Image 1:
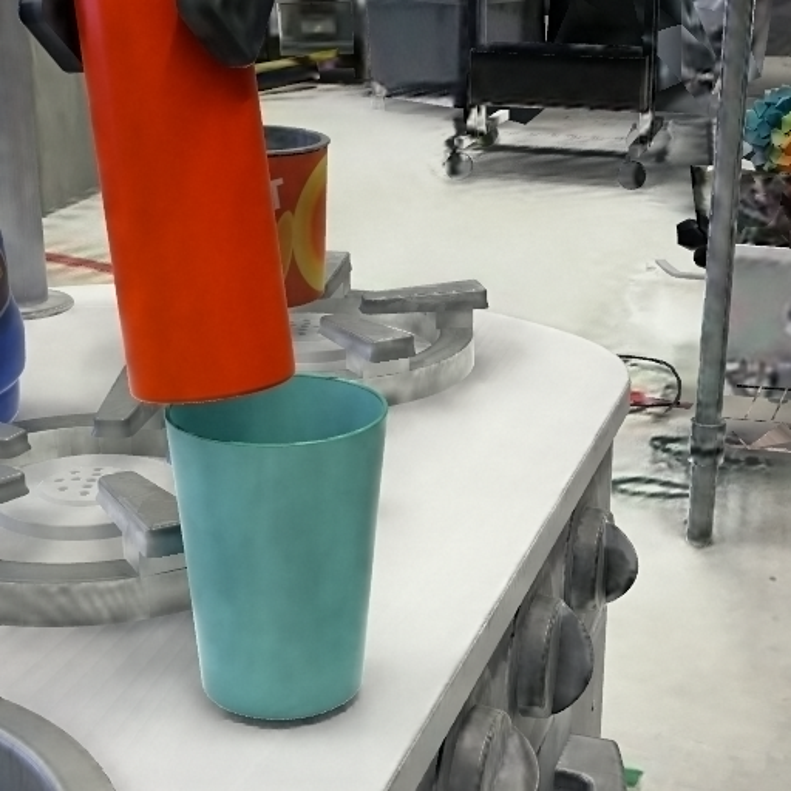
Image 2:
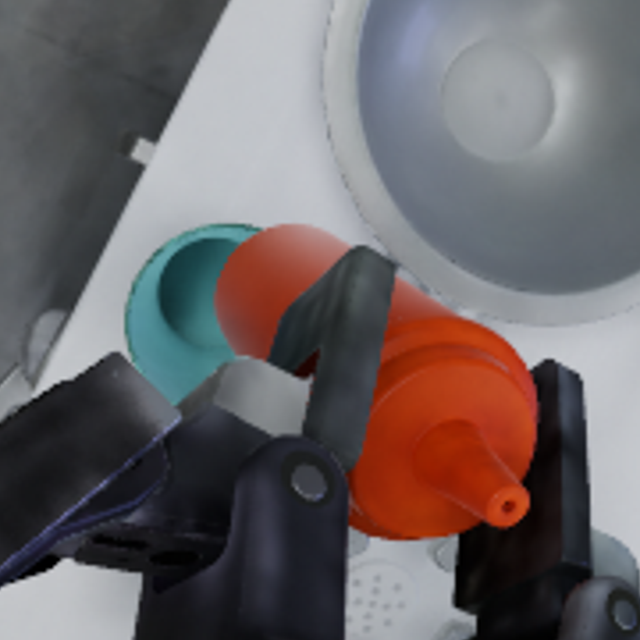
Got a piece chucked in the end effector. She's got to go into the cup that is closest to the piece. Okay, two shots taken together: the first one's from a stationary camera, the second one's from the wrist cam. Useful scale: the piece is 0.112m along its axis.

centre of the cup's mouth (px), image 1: (276, 406)
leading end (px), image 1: (214, 385)
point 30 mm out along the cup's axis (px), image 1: (274, 272)
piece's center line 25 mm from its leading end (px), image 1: (197, 268)
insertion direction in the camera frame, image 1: [0.00, 0.95, 0.32]
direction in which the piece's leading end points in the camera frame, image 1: [0.11, 0.97, 0.21]
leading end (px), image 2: (289, 296)
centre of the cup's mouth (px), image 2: (228, 324)
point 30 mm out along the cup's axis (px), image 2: (237, 345)
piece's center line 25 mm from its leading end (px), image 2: (317, 325)
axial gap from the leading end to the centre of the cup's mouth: 8 mm
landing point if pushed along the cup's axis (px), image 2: (285, 293)
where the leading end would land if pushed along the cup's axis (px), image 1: (215, 420)
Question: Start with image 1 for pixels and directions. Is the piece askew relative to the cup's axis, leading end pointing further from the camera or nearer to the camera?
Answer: nearer
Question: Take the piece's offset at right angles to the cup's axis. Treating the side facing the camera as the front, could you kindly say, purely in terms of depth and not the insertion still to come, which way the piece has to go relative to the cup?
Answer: Toward the back
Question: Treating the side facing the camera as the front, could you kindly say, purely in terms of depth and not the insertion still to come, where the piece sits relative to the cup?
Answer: In front of it
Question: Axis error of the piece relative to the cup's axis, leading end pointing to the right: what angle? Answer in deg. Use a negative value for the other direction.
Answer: 6
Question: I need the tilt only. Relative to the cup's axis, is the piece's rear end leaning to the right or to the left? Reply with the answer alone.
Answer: left
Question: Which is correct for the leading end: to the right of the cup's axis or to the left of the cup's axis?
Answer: left
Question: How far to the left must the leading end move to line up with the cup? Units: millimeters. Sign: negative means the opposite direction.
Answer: -13
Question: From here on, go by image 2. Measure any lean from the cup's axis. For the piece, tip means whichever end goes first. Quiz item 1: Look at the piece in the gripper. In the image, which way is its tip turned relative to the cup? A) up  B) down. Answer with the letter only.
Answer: A
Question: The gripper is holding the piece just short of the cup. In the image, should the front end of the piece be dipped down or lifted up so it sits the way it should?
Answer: down
